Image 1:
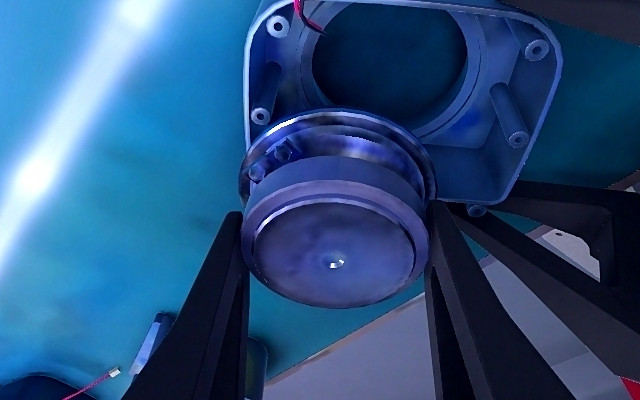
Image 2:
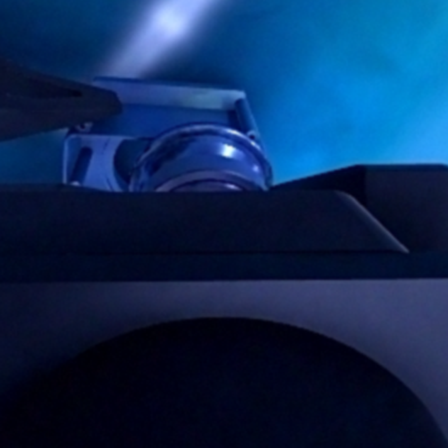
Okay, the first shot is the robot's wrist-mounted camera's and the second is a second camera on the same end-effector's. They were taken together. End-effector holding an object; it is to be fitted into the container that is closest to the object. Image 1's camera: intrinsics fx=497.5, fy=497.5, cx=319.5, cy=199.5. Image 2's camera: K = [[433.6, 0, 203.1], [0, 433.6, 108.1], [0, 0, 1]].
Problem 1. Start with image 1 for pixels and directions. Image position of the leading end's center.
(337, 187)
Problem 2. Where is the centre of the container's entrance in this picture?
(393, 112)
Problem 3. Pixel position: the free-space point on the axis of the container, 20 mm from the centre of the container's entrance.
(397, 159)
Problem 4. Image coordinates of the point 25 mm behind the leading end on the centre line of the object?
(333, 257)
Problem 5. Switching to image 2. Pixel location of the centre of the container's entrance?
(163, 201)
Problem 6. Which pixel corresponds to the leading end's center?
(200, 183)
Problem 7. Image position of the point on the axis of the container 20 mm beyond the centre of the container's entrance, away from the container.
(162, 235)
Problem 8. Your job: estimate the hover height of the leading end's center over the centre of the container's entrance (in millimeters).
11.7 mm
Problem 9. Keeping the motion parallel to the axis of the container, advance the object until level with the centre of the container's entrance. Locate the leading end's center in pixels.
(199, 166)
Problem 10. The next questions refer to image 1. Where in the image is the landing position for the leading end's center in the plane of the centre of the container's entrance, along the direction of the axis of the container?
(338, 161)
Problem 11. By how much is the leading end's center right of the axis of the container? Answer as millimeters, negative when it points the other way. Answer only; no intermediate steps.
-15.3
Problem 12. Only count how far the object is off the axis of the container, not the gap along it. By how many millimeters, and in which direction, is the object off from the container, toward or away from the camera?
15.8 mm away from the camera
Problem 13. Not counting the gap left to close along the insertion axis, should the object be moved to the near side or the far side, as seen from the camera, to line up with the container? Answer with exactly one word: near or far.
near
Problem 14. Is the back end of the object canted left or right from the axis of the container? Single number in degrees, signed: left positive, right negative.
0
